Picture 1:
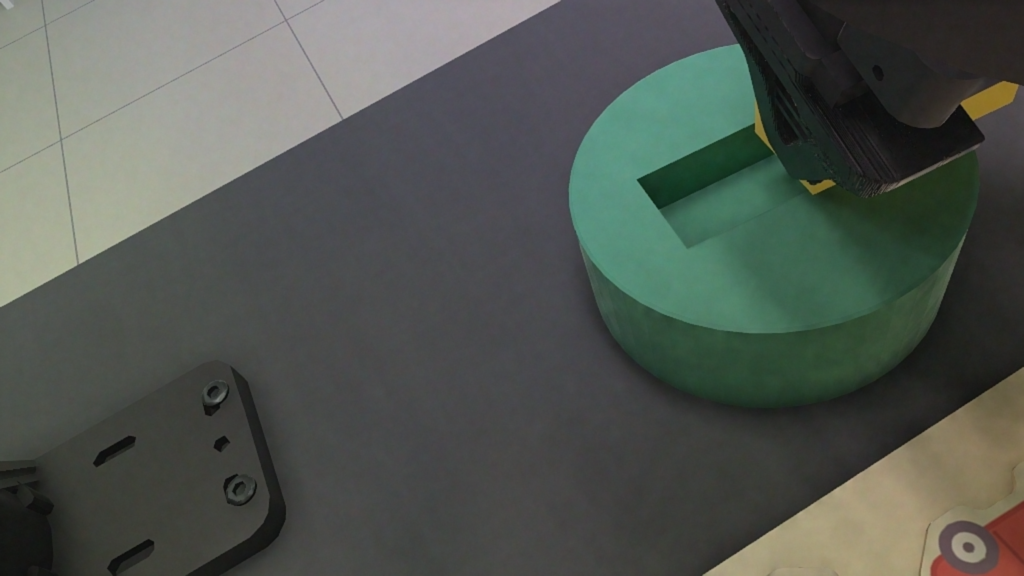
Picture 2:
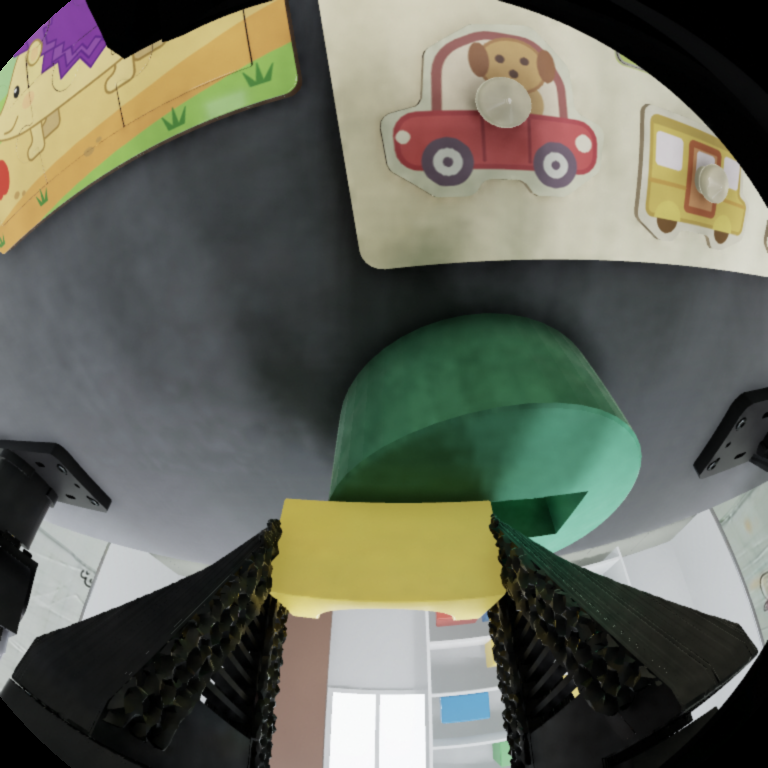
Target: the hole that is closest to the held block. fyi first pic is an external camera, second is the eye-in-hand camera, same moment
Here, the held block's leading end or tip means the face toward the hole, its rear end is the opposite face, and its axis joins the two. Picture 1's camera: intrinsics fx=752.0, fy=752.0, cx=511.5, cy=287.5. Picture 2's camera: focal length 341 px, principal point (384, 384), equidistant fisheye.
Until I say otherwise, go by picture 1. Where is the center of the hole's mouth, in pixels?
(758, 166)

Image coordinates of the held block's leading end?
(878, 119)

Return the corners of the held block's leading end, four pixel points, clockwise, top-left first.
(754, 133), (938, 48), (1011, 104), (812, 196)

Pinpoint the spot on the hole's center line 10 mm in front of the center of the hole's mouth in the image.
(758, 140)

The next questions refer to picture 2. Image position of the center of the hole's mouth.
(492, 523)

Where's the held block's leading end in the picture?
(387, 524)

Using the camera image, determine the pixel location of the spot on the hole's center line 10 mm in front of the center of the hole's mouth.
(497, 551)

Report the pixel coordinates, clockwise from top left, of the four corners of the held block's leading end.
(285, 496), (490, 499), (471, 540), (303, 538)

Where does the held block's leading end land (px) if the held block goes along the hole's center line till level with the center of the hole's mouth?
(387, 522)

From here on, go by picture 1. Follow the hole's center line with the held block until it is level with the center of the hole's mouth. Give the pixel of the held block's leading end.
(878, 120)

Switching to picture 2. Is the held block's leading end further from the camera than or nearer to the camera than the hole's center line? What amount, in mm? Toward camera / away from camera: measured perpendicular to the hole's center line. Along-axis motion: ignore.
9.4 mm nearer

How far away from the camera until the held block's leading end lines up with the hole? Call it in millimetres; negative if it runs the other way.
+9.4

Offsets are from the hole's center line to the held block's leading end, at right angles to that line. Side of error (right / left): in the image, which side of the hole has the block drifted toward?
Left

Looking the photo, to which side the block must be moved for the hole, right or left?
Right

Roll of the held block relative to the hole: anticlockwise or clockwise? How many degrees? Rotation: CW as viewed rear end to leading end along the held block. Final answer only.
0.5 degrees clockwise

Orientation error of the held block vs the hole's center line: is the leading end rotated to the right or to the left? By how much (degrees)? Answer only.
0.5 degrees right

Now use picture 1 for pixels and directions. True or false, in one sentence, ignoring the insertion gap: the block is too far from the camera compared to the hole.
True, it is too far from the camera.
